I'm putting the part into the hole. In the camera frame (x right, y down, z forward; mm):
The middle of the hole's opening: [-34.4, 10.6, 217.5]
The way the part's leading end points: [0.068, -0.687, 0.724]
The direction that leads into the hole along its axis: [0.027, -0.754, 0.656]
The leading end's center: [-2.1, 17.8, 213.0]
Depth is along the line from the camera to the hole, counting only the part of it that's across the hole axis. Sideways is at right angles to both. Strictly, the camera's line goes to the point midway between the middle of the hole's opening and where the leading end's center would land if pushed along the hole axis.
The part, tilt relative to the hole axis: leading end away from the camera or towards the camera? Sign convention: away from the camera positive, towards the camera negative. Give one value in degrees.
5

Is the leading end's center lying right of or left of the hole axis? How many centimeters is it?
Right, 3.24 cm

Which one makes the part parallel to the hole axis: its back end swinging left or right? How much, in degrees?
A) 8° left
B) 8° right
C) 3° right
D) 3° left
C
